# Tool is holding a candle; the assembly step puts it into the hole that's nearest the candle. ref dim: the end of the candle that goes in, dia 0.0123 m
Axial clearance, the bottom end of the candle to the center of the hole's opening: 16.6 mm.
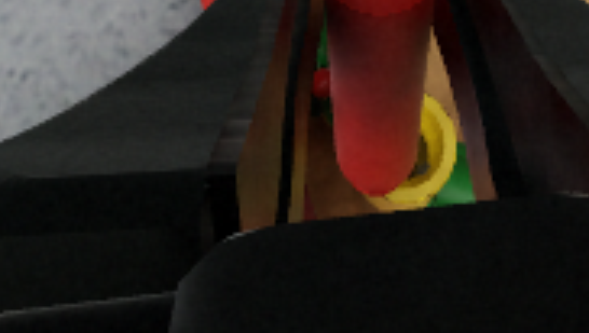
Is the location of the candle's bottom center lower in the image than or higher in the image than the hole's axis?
Lower
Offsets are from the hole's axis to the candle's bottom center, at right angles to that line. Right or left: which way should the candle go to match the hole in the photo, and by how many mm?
Right, 6 mm
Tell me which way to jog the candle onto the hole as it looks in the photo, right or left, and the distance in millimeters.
Right, 6 millimeters
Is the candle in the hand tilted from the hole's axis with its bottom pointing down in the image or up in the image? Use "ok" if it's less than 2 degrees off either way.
Down
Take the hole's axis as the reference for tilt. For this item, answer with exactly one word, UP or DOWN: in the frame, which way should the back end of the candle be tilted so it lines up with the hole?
DOWN
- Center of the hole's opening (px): (403, 142)
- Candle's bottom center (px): (376, 166)
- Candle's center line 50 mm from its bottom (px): (378, 51)
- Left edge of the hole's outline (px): (362, 142)
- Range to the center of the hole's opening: 19.5 cm
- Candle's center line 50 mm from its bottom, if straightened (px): (377, 119)
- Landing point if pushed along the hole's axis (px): (376, 177)
